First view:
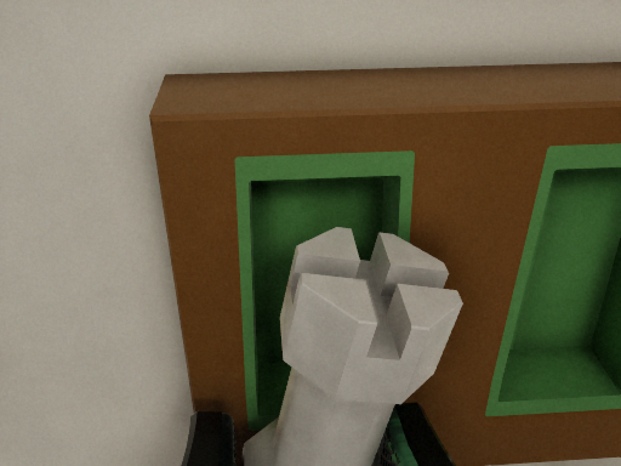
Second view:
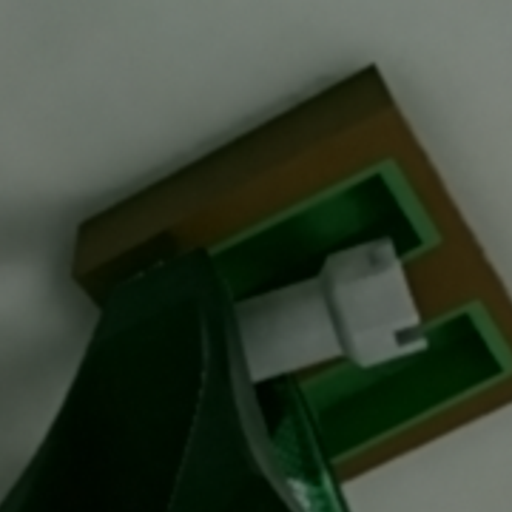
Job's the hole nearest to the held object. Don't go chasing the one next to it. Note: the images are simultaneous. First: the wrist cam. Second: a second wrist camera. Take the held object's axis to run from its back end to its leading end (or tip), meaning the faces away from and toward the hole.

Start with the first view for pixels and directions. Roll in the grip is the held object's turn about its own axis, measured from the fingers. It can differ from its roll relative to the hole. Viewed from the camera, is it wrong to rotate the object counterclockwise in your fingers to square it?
No

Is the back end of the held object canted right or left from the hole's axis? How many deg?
1° right

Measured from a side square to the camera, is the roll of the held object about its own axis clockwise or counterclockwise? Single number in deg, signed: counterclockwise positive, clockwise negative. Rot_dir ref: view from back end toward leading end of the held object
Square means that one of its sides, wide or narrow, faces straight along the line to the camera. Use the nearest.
-20

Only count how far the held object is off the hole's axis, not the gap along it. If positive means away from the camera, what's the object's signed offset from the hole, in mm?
+5 mm

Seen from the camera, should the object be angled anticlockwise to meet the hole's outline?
Yes
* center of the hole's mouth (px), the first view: (324,309)
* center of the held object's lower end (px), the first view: (328,347)
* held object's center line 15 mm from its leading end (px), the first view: (341,422)
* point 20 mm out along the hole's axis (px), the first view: (338,407)
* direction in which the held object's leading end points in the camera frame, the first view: [-0.09, -0.53, 0.84]
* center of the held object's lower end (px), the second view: (285,284)
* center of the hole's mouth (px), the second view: (302,260)
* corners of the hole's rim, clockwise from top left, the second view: (176,274), (376,168), (426,247), (234,345)
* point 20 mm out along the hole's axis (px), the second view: (319,335)
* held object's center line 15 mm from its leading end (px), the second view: (297,342)
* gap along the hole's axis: 3 mm
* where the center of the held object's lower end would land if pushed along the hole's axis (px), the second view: (283,272)
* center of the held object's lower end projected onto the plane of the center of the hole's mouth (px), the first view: (326,332)
